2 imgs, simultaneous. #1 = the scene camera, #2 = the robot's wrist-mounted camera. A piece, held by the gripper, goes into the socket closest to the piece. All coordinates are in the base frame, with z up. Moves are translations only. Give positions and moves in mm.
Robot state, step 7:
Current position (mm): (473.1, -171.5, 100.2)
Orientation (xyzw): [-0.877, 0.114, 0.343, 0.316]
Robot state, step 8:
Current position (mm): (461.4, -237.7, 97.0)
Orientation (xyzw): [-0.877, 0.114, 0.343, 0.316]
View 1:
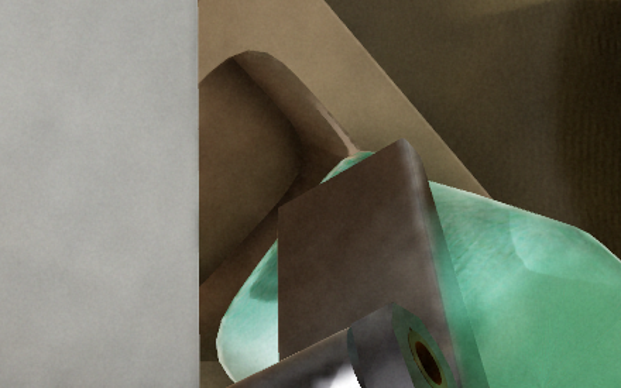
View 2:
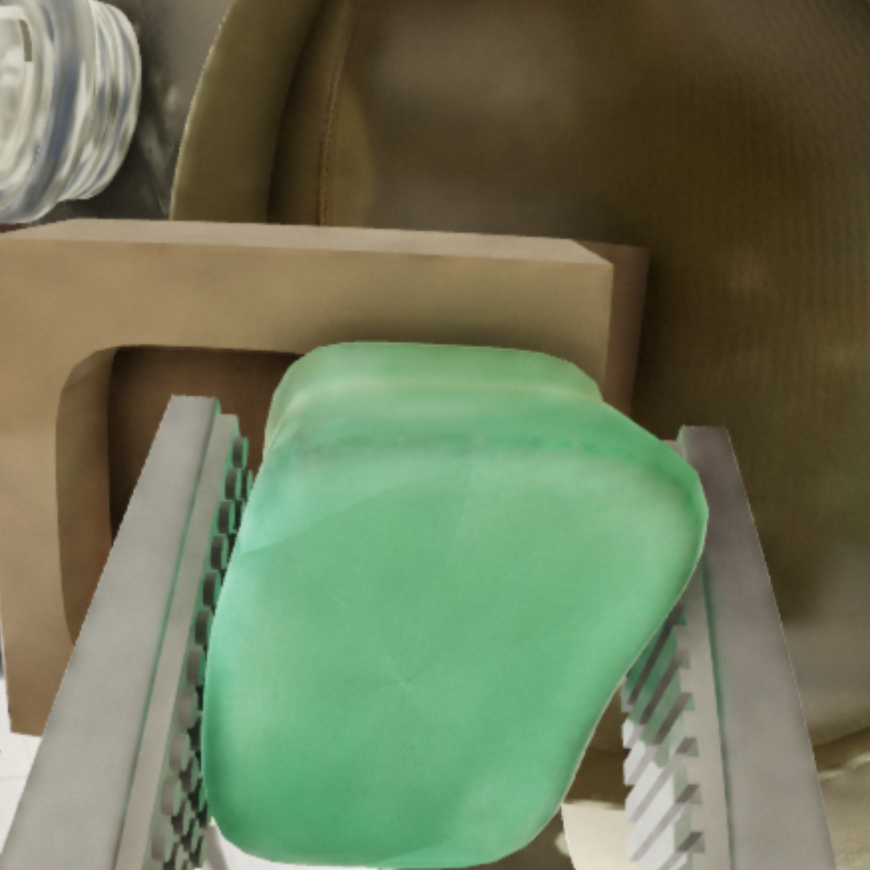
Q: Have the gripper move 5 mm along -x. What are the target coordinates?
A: (456.4, -237.7, 97.0)
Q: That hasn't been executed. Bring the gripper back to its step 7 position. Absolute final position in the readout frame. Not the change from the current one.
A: (473.1, -171.5, 100.2)
